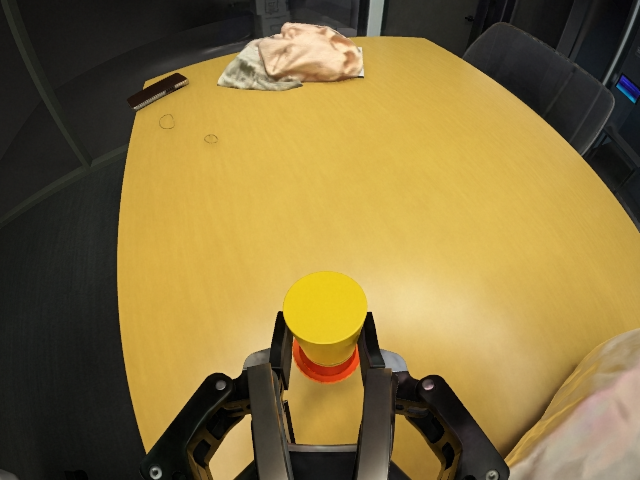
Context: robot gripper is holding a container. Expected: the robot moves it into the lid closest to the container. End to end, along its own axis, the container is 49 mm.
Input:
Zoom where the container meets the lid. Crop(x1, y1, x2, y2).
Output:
crop(260, 280, 370, 390)
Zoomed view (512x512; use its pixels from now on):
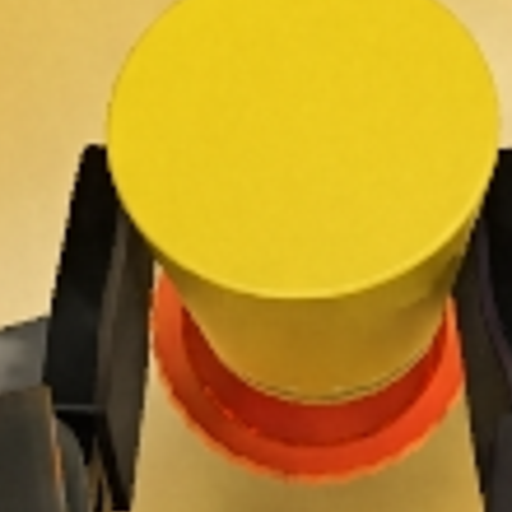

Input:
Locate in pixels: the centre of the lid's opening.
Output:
[315, 317]

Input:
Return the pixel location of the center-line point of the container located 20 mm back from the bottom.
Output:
[314, 228]

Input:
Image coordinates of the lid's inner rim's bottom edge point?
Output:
[316, 446]

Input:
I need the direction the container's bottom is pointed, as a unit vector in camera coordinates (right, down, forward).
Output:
[0.07, 0.68, 0.73]

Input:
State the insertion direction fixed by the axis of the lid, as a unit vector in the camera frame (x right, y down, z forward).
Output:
[-0.01, 0.53, 0.85]

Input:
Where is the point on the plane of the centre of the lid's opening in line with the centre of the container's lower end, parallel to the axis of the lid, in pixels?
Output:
[316, 307]

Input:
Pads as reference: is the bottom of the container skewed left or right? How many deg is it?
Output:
3° right

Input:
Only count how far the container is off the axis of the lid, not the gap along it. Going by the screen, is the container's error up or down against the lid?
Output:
The error is up on the screen.

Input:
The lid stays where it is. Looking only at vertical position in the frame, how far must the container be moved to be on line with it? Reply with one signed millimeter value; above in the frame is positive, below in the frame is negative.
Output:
-2 mm

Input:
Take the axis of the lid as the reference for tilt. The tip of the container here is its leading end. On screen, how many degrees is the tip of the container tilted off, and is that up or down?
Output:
11°, down

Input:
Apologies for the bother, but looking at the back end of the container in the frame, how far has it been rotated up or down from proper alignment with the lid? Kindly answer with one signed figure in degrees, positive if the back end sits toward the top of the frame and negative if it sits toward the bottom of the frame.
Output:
+11°

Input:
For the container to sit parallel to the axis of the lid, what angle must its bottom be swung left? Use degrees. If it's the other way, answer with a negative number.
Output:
5

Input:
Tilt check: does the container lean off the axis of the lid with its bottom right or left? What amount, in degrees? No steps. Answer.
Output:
5° right
